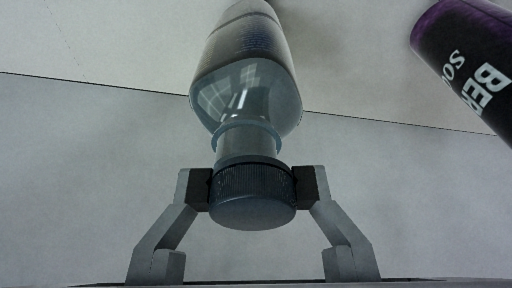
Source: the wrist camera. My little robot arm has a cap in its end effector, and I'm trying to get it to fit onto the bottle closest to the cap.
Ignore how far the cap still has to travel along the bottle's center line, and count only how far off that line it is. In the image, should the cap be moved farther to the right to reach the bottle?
No
